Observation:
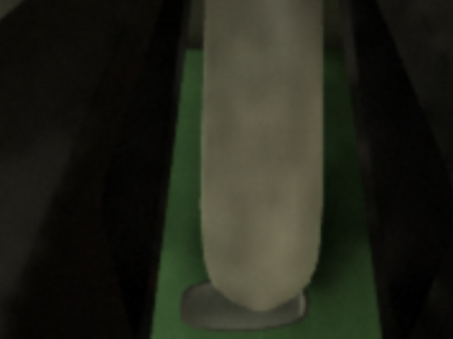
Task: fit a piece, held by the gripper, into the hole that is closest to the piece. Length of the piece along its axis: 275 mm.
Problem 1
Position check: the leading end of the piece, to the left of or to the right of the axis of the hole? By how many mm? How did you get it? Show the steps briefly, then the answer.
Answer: Leading end at (260, 289), hole at (244, 302)
Gap along the axis ≈ 1.2 mm
Pushed straight in, it lands at (260, 293)
Its miss has a component of 15.8 px right
Scale that way ≈ 4.44 px/mm
Offset = 15.8 / 4.44 = 3.6 mm
So: Right, 3.6 mm
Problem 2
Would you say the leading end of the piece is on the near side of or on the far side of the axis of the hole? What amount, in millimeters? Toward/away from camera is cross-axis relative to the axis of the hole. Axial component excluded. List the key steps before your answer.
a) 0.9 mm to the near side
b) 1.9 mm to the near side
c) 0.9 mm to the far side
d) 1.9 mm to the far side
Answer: Leading end at (260, 289), hole at (244, 302)
Gap along the axis ≈ 1.2 mm
Pushed straight in, it lands at (260, 293)
Its miss has a component of 10.5 px to the far side
Scale that way ≈ 5.62 px/mm
Offset = 10.5 / 5.62 = 1.9 mm
So: d
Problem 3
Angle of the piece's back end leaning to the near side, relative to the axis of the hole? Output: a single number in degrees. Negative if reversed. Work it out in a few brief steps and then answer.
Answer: Leading end at (260, 289)
50 mm back along its center line: (262, 110)
If it were straight, that would be at (263, 135)
The difference has a component of 26.3 px to the far side
At about 4.9 px/mm, that's 26.3 / 4.9 = 5.4 mm
Its back end leans asin(5.4 / 50) = 6° that way, so its leading end points to the near side
So: -6
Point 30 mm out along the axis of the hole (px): (245, 215)
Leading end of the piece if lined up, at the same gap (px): (244, 299)
